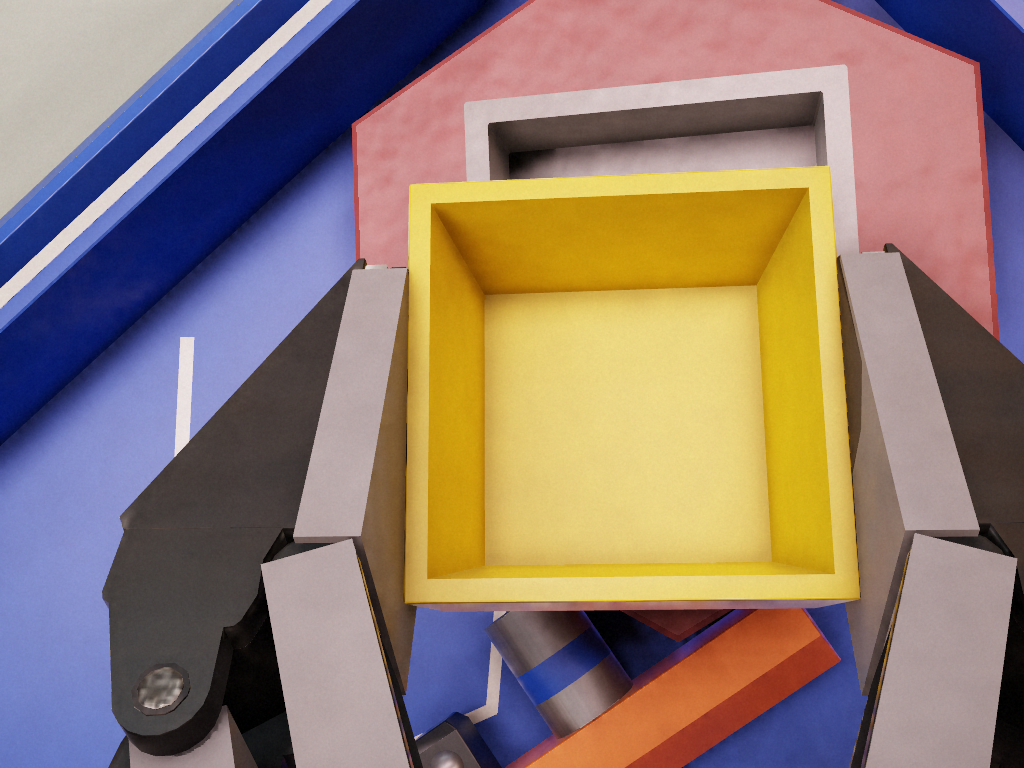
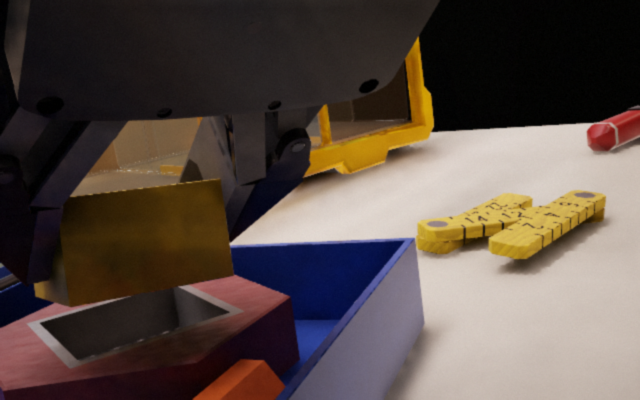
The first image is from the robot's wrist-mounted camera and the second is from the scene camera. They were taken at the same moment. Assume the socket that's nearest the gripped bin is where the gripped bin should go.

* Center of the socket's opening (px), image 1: [659, 272]
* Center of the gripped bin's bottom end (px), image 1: [622, 427]
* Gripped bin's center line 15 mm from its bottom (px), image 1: [622, 404]
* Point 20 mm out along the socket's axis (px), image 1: [650, 246]
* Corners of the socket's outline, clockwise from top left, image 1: [487, 122], [823, 90], [844, 433], [500, 448]
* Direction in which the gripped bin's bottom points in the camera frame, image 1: [0.10, 0.22, 0.97]
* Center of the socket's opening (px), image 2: [131, 317]
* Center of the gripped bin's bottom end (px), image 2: [131, 287]
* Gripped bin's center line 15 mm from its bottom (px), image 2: [124, 236]
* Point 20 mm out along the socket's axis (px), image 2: [120, 259]
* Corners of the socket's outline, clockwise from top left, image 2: [39, 322], [172, 284], [230, 312], [78, 361]
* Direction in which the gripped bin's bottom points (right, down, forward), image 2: [0.13, 0.99, 0.02]
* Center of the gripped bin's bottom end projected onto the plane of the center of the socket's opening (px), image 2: [141, 339]
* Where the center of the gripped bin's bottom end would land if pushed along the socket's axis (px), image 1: [632, 431]
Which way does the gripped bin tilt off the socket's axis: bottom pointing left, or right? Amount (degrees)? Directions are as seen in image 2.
3 degrees left
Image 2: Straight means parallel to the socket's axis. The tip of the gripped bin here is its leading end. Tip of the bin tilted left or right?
Left
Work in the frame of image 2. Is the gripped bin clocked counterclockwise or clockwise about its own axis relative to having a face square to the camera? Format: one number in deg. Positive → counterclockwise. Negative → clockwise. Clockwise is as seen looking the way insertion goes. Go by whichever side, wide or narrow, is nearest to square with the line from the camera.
16
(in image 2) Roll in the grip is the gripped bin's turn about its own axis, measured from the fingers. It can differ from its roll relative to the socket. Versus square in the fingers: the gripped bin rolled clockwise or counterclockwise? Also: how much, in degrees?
0 degrees
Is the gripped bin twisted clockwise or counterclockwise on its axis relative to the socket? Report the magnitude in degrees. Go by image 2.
1 degree clockwise
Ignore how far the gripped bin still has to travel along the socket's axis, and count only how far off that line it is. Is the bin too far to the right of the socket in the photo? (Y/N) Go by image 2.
Y
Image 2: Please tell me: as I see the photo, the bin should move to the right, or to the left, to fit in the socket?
To the left
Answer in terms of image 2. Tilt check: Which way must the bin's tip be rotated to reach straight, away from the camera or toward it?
The tip must be rotated 10° away from the camera.
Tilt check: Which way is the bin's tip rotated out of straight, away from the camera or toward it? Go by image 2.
The tip is rotated 10° toward the camera.
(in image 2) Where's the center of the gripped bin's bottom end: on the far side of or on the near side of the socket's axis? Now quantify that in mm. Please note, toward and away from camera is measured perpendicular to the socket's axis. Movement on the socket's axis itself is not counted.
23.0 mm to the near side
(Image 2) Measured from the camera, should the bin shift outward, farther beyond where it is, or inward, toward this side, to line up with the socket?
Outward
